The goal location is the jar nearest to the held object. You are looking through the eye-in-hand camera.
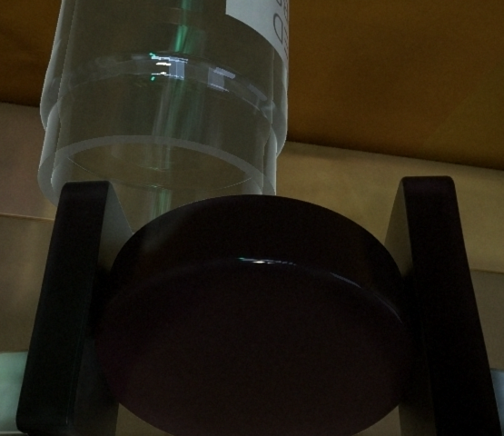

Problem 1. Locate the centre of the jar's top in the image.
(157, 196)
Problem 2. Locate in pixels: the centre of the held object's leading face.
(253, 306)
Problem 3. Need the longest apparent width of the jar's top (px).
240
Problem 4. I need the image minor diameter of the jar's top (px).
103
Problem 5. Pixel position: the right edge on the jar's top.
(275, 204)
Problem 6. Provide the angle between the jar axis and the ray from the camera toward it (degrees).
64.7
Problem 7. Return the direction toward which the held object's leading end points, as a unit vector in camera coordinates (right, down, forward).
[0.07, -0.66, 0.75]
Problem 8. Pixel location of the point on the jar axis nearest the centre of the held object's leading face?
(146, 301)
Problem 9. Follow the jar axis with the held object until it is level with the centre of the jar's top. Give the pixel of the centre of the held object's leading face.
(257, 200)
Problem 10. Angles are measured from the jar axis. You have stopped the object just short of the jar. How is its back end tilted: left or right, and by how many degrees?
Left, 2.2°
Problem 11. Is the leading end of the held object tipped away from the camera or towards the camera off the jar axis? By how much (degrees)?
24.5° away
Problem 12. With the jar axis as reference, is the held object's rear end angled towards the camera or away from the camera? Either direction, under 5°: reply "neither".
towards
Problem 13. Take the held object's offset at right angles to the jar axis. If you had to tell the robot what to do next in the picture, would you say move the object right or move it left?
I'd say move it left.
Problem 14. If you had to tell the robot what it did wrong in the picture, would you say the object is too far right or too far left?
I'd say it's too far right.
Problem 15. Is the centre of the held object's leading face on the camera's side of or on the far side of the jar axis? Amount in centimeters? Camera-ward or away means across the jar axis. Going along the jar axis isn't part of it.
0.1 cm to the camera's side
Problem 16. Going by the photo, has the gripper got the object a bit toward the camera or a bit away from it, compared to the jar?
A bit toward the camera, 1 mm.
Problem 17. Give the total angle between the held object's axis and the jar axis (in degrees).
24.6
